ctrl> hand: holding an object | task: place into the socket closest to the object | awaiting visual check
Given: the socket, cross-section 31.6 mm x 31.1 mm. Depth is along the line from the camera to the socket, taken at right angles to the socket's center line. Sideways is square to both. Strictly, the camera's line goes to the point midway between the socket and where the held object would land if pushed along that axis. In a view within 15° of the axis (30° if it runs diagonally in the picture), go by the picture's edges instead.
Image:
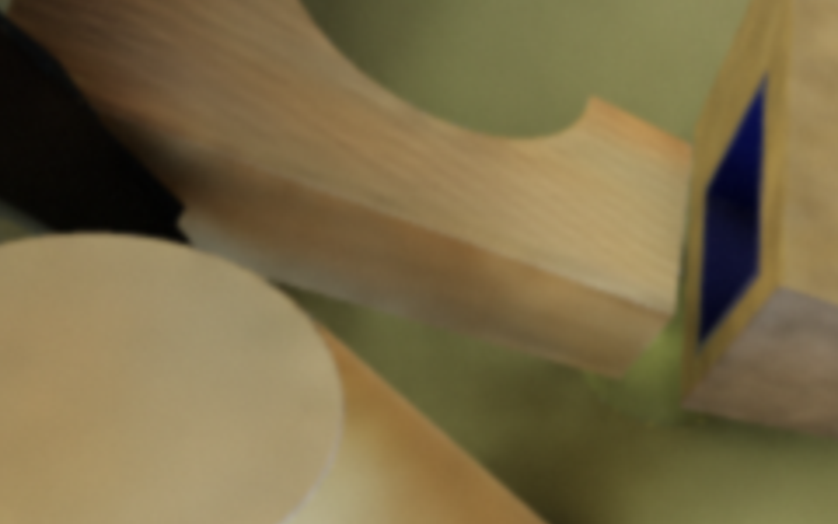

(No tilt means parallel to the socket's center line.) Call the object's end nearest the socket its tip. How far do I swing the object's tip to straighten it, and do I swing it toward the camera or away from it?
2°, toward the camera

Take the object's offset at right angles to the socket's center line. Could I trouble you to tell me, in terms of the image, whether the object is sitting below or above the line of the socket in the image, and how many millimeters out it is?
Below, 10.6 mm

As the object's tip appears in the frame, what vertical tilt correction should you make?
Tip tilted up
